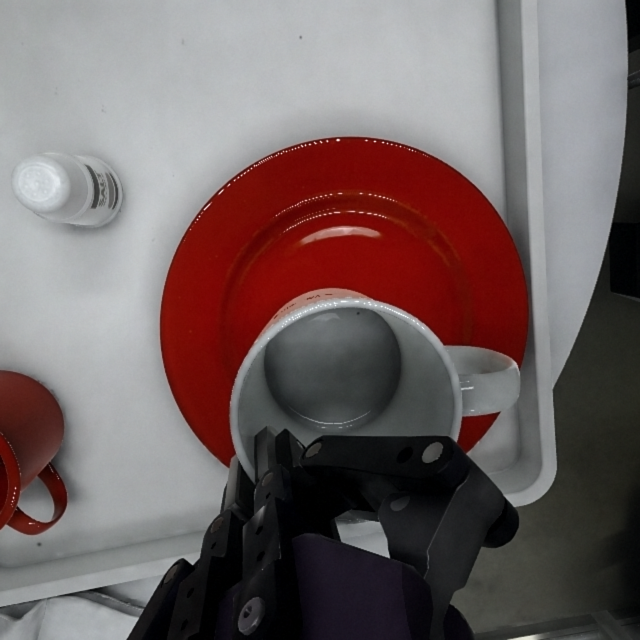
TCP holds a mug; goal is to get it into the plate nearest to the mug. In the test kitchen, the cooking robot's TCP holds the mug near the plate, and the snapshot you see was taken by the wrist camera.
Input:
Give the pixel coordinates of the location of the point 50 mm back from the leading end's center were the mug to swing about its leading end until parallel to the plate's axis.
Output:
(347, 394)

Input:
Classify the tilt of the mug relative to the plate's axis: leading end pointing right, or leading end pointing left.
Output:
Right

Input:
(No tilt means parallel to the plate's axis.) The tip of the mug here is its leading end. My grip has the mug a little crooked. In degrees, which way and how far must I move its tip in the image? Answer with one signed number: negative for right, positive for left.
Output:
5°

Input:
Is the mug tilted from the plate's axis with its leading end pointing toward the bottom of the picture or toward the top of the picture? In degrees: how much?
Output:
Down, 5°

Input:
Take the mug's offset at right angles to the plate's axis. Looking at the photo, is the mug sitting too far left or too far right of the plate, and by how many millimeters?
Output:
Too far left, 31.0 mm

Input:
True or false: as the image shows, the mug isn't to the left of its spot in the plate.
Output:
False

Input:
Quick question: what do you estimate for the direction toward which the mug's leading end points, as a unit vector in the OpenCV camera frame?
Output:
[-0.02, -0.10, 0.99]

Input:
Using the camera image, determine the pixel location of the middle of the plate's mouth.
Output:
(363, 327)

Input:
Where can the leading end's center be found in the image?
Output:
(332, 362)

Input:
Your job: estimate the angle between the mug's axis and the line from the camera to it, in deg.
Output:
11°

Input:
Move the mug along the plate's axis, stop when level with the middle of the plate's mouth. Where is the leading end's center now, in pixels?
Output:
(318, 333)

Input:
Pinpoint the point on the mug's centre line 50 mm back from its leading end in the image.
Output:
(337, 384)

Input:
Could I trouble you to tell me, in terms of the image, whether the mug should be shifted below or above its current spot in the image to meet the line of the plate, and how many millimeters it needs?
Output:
Above, 3.3 mm

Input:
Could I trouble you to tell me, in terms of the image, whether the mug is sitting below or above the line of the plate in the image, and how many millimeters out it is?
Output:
Below, 3.3 mm
